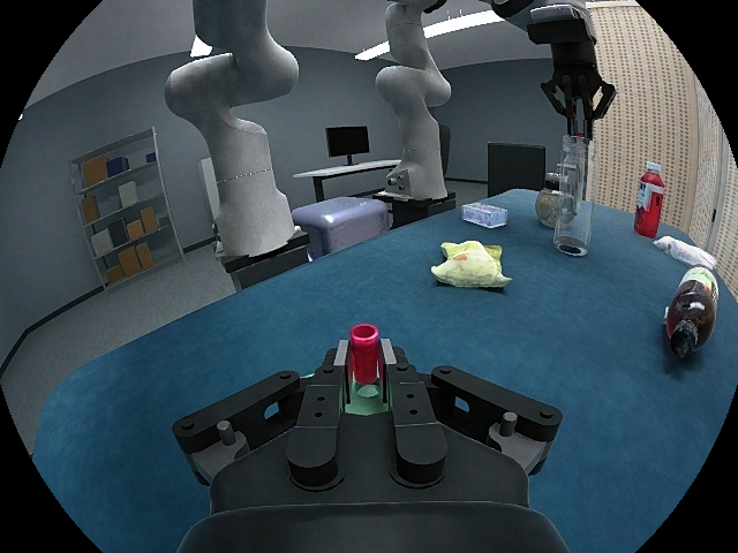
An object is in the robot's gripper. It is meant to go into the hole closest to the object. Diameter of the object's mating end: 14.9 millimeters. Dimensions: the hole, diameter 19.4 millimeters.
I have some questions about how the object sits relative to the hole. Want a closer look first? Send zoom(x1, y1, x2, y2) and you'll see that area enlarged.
zoom(310, 310, 430, 430)
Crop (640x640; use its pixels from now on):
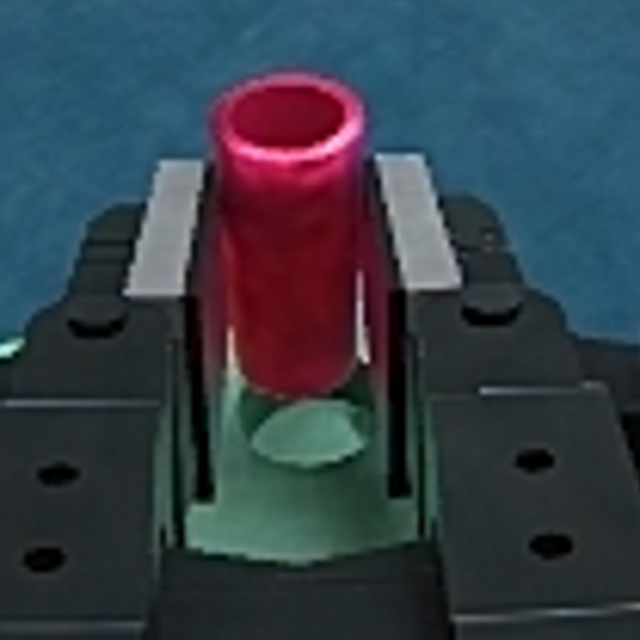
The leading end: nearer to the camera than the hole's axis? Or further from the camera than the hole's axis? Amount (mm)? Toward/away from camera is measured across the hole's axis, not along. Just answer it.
4.1 mm nearer
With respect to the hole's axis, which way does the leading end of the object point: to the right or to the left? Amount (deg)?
5° left
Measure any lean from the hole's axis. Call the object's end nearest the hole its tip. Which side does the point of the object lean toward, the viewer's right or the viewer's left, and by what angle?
The viewer's left, 5°
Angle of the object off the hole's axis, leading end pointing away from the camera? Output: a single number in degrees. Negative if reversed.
-4
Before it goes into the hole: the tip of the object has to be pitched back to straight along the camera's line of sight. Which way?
Away from the lens
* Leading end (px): (296, 359)
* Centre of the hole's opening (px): (311, 405)
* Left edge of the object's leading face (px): (234, 365)
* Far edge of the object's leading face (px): (289, 319)
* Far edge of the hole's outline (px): (302, 350)
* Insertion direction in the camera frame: [0.10, 0.89, 0.45]
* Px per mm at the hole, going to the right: 7.9
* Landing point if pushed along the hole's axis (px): (308, 430)
